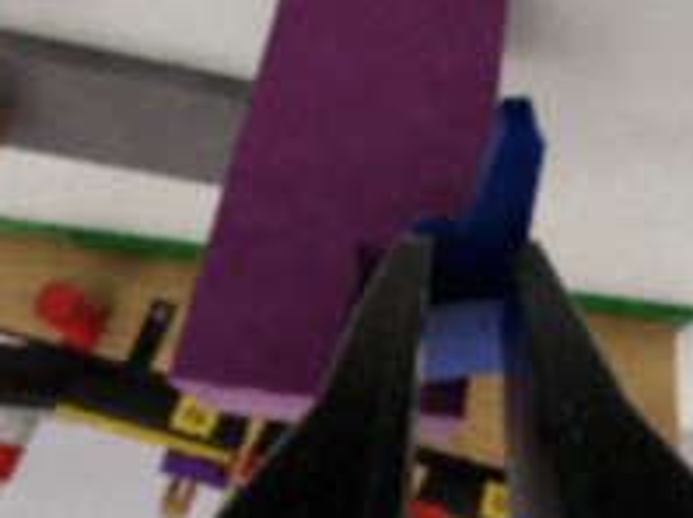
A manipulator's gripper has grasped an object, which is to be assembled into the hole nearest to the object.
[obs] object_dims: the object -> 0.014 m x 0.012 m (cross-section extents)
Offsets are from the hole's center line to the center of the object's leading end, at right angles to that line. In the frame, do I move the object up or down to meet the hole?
up
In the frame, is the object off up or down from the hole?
down
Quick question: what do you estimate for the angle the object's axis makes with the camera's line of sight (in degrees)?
21
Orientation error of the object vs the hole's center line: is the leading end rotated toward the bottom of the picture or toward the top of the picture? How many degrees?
10° down
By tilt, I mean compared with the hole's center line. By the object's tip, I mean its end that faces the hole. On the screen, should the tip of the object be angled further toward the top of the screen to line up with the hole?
Yes
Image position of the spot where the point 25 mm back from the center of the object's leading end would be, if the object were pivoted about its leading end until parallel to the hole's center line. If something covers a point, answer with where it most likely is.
x=482, y=297
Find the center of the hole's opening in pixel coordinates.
x=398, y=294
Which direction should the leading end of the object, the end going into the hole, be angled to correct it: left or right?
left
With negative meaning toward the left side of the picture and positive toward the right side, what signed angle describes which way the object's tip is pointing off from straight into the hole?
+4°
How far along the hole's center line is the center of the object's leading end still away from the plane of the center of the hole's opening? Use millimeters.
Hard to tell from nearly end-on: roughly 2 to 17 mm. A look from the side would settle it.
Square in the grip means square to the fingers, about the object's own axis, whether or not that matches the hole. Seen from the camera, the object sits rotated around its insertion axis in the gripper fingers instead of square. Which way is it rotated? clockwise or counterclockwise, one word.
counterclockwise
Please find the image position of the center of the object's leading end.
x=461, y=336
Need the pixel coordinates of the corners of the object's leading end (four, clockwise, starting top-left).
x=412, y=302, x=501, y=292, x=513, y=371, x=419, y=383
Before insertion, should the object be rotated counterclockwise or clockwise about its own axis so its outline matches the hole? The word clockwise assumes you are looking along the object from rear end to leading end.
Clockwise
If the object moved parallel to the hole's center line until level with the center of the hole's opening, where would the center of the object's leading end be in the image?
x=455, y=349
